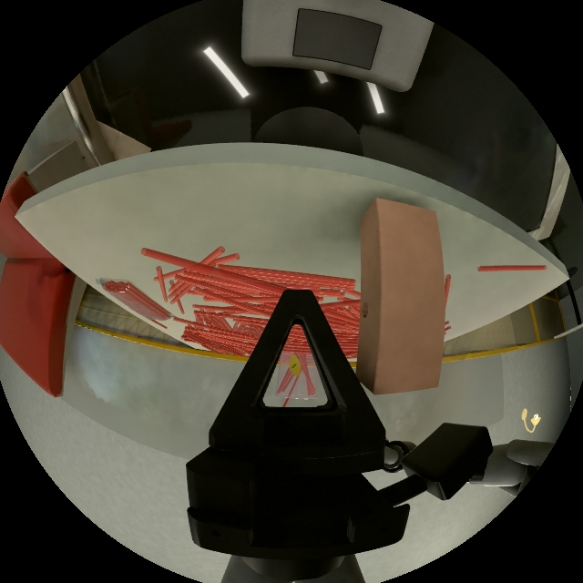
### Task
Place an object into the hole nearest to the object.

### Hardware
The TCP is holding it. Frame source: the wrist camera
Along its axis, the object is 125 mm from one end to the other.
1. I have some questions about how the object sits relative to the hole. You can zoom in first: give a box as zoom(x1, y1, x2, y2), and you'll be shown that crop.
zoom(260, 250, 400, 390)
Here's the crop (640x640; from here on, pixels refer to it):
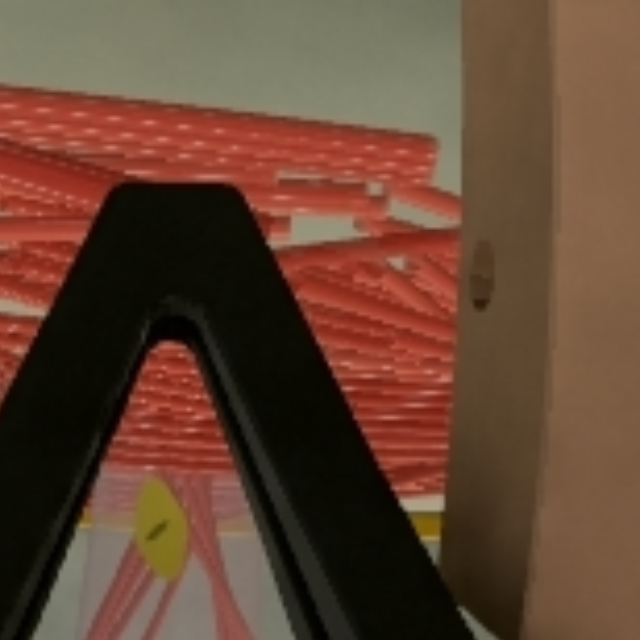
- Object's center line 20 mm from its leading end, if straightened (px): (92, 227)
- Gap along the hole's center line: 25.5 mm
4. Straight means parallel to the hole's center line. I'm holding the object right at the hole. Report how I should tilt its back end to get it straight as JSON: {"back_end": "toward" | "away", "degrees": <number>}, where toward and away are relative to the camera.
{"back_end": "toward", "degrees": 5}
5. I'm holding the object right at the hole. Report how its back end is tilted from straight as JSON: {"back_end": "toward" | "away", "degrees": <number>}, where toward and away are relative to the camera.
{"back_end": "away", "degrees": 5}
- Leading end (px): (267, 238)
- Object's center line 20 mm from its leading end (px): (100, 190)
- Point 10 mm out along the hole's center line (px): (400, 270)
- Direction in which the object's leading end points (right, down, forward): [0.96, 0.27, -0.11]
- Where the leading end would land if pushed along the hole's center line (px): (478, 250)
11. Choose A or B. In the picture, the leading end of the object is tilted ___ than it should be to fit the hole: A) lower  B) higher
A
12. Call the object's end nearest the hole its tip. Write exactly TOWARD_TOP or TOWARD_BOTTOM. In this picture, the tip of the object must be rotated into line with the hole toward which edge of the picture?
TOWARD_TOP
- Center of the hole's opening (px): (481, 274)
